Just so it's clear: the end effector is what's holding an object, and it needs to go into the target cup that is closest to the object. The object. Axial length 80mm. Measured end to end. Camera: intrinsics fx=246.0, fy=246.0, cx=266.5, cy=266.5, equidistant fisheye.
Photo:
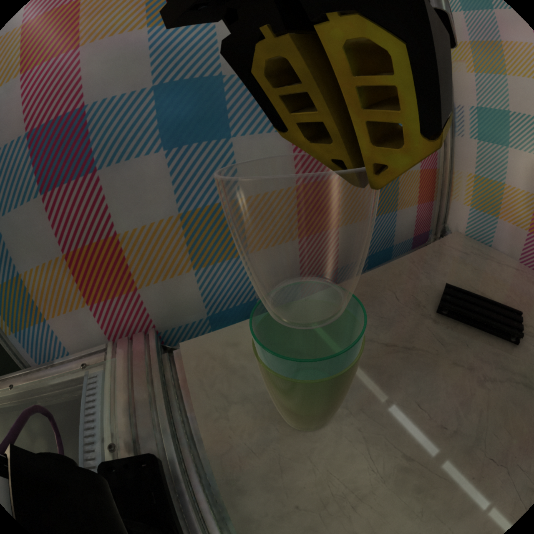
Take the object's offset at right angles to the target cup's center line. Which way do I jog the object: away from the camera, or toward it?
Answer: away
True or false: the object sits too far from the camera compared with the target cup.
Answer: False
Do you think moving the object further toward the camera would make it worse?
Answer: Yes
